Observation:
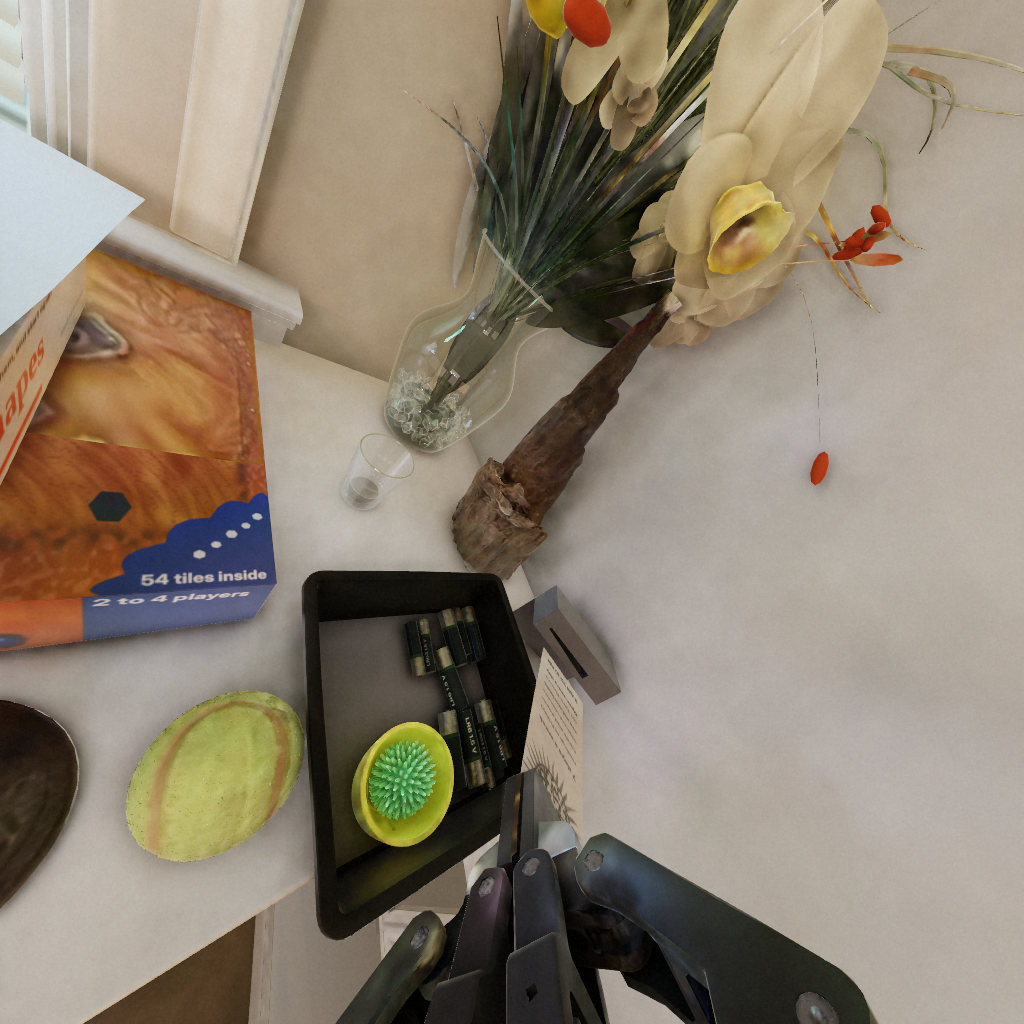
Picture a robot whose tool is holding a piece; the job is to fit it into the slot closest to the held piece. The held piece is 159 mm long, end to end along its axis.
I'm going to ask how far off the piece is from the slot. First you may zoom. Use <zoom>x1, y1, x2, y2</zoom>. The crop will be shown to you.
<zoom>350, 570, 750, 970</zoom>
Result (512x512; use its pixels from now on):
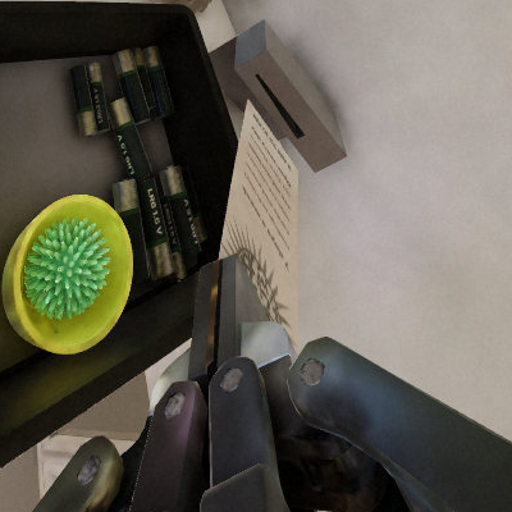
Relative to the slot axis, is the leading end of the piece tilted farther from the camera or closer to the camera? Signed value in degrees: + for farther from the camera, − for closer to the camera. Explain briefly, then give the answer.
Leading end at (272, 134)
50 mm back along its center line: (269, 177)
If it were straight, that would be at (276, 200)
The difference has a component of 20.8 px closer to the camera
At about 1.65 px/mm, that's 20.8 / 1.65 = 12.6 mm
Its back end leans asin(12.6 / 50) = 15° that way, so its leading end points farther from the camera
Answer: 15
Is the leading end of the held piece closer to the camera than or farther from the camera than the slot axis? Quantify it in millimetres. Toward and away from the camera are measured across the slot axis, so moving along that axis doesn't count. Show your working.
Leading end at (272, 134), slot at (280, 105)
Gap along the axis ≈ 32.0 mm
Pushed straight in, it lands at (270, 102)
Its miss has a component of 3.0 px closer to the camera
Scale that way ≈ 1.29 px/mm
Offset = 3.0 / 1.29 = 2.3 mm
Answer: 2.3 mm closer
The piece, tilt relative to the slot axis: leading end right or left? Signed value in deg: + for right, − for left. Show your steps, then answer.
Leading end at (272, 134)
50 mm back along its center line: (269, 177)
If it were straight, that would be at (276, 200)
The difference has a component of 5.1 px left
At about 1.97 px/mm, that's 5.1 / 1.97 = 2.6 mm
Its back end leans asin(2.6 / 50) = 3° that way, so its leading end points right
Answer: 3
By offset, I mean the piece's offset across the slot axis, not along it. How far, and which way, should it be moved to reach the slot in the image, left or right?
6.4 mm right
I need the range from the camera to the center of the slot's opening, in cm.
34.0 cm
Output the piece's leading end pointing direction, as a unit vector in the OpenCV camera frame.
[0.17, 0.01, 0.99]
